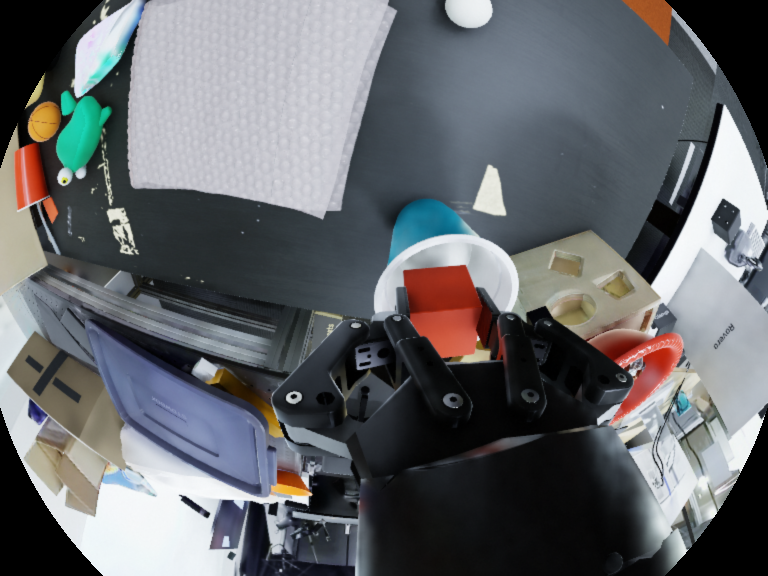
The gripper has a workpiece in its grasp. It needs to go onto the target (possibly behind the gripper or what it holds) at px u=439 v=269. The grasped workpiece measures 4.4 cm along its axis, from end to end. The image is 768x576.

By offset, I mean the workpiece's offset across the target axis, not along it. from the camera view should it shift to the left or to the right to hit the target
to the right
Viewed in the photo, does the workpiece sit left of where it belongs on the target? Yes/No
Yes
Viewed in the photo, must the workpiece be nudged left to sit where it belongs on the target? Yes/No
No
